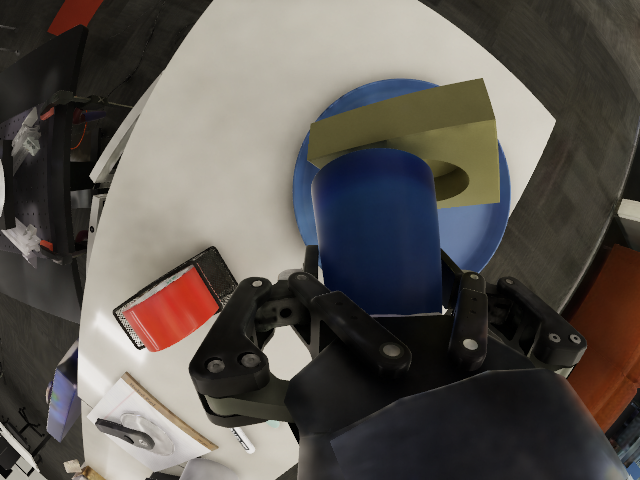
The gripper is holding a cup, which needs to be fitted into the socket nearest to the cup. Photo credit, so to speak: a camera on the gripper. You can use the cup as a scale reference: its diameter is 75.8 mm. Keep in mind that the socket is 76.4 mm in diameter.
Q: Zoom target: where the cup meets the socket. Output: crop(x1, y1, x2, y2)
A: crop(170, 0, 560, 390)
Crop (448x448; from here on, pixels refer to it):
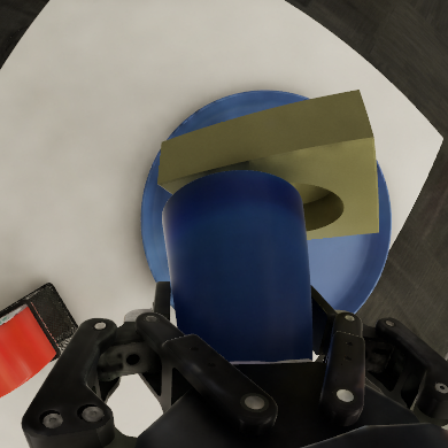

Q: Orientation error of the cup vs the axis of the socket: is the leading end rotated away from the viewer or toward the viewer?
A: Away

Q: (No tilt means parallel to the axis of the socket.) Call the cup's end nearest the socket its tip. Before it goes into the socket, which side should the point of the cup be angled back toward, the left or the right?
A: It should be angled back toward the right.

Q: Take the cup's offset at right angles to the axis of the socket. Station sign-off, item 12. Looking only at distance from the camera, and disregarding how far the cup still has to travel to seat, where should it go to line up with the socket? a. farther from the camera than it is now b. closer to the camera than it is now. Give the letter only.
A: a

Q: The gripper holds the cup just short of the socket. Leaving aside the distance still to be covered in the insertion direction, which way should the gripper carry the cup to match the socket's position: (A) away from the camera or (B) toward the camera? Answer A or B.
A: A

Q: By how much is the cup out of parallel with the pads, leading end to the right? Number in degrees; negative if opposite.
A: -2
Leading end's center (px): (233,216)
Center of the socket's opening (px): (284,212)
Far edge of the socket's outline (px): (281,233)
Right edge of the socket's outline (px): (342,213)
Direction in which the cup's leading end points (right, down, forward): [-0.02, -0.92, 0.40]
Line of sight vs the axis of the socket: 66°
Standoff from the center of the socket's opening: 15.9 mm
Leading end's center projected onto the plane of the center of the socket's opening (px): (233,190)
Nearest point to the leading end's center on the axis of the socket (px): (285,236)
